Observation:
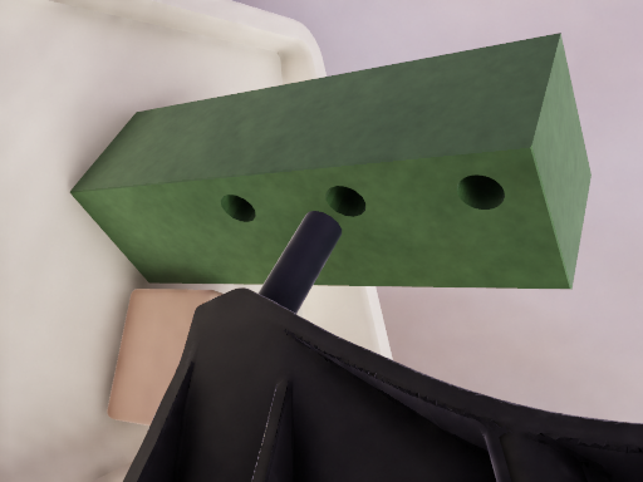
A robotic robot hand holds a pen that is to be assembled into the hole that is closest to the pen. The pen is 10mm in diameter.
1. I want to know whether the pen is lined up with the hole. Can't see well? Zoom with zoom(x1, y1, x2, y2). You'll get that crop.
zoom(200, 100, 440, 340)
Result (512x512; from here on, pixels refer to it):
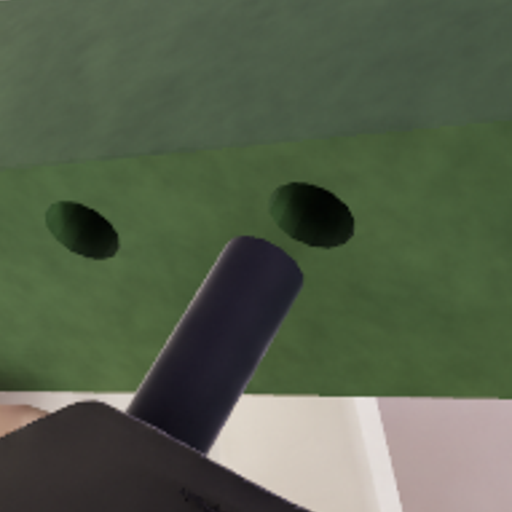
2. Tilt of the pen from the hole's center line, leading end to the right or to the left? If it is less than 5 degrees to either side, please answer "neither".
neither
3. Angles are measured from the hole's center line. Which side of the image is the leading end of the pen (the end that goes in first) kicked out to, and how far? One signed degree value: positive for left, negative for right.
-4°
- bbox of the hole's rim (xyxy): [269, 182, 354, 248]
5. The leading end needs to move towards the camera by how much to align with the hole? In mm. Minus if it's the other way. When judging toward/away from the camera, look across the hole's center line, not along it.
-8.9
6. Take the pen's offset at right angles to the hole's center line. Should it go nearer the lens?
No
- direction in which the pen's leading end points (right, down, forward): [0.43, -0.75, 0.50]
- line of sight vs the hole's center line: 50 degrees
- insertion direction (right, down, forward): [0.35, -0.73, 0.58]
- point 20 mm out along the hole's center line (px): (255, 333)
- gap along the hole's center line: 17.1 mm
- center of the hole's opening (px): (311, 215)
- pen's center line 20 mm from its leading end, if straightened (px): (198, 401)
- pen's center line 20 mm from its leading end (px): (183, 403)
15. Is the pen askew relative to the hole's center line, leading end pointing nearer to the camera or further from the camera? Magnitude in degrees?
nearer, 5 degrees
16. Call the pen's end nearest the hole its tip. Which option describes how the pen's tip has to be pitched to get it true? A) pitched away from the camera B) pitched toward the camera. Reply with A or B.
A
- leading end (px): (264, 265)
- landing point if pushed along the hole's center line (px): (313, 164)
